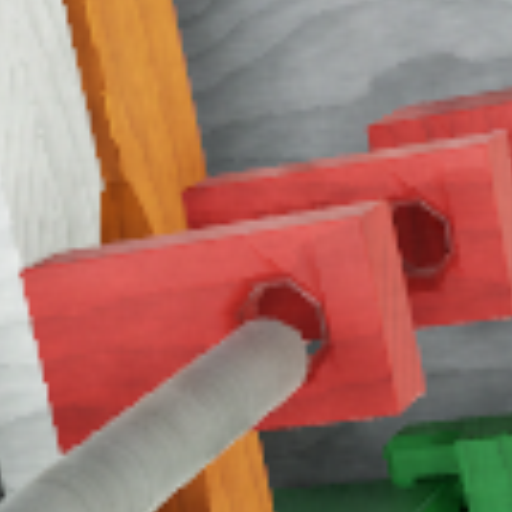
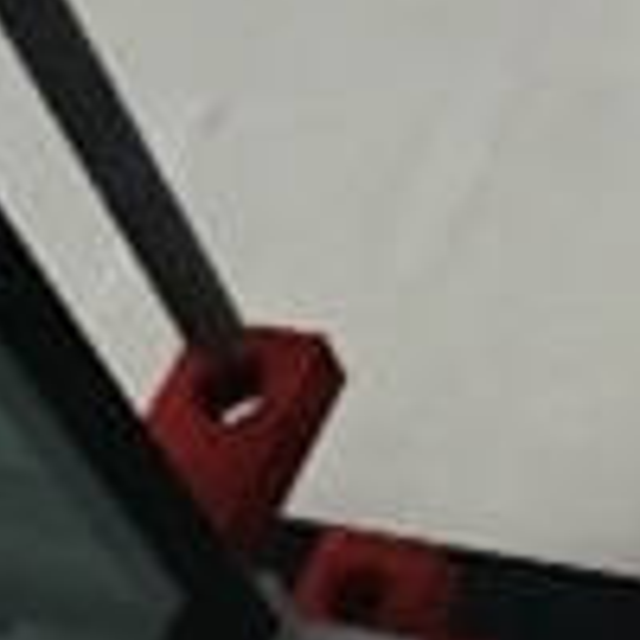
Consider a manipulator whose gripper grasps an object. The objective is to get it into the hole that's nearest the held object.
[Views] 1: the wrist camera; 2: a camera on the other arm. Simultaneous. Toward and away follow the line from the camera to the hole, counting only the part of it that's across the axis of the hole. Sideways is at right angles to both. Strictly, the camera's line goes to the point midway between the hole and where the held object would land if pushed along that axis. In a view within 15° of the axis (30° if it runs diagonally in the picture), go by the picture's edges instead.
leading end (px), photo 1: [287, 343]
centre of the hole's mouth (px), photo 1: [274, 330]
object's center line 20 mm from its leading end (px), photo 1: [217, 398]
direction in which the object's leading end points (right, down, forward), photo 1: [0.46, -0.27, 0.85]
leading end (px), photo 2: [230, 360]
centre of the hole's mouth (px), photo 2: [226, 388]
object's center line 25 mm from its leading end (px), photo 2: [149, 217]
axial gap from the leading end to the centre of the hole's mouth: 3 mm
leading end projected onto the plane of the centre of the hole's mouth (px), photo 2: [239, 375]
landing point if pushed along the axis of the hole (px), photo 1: [297, 336]
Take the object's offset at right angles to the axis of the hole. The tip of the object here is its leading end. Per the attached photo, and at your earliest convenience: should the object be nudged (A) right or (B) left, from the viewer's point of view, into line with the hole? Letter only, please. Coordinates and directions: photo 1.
B
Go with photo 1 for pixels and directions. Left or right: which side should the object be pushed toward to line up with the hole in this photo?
left
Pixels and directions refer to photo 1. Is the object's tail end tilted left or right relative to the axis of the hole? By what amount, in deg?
1° right
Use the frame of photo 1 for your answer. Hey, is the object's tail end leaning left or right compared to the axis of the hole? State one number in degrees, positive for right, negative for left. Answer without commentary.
1
